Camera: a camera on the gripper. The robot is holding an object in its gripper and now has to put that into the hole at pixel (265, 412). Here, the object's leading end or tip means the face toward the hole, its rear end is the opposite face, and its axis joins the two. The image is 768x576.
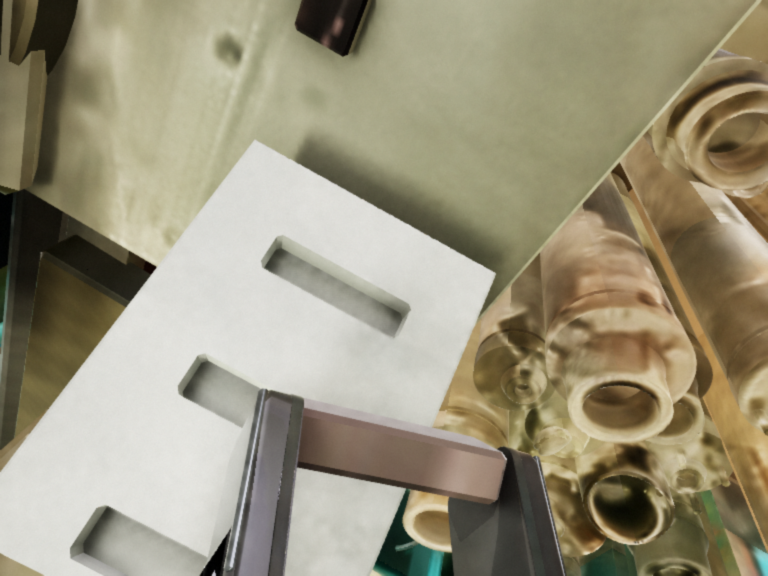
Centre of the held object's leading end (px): [380, 439]
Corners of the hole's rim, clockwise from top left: [200, 350], [352, 431], [330, 475], [173, 391]
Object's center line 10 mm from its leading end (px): [398, 454]
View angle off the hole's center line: 7°
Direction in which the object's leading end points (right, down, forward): [-0.30, 0.04, 0.95]
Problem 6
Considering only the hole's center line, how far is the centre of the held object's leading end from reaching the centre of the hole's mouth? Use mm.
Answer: Unclear when looking along the axis: probably 25 to 38 mm. A side view would settle it.
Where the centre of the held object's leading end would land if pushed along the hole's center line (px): [354, 447]
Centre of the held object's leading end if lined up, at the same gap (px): [267, 394]
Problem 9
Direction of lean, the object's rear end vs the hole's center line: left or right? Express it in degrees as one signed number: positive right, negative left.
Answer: 5
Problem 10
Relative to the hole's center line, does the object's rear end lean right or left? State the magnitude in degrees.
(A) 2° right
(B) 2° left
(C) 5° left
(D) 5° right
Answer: D
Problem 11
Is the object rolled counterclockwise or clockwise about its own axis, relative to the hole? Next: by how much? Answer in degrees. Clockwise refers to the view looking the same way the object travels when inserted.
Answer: 15° counterclockwise
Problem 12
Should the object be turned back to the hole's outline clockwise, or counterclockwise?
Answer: clockwise
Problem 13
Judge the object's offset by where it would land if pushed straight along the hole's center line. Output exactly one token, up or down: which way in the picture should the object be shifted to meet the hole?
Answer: up
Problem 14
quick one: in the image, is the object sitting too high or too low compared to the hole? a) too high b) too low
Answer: b
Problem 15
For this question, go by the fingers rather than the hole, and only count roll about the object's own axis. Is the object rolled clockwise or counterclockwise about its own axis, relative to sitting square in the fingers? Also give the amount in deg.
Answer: 2° counterclockwise
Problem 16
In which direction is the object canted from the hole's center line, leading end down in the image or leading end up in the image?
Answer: Up
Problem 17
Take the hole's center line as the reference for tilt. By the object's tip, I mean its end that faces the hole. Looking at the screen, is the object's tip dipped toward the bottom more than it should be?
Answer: No
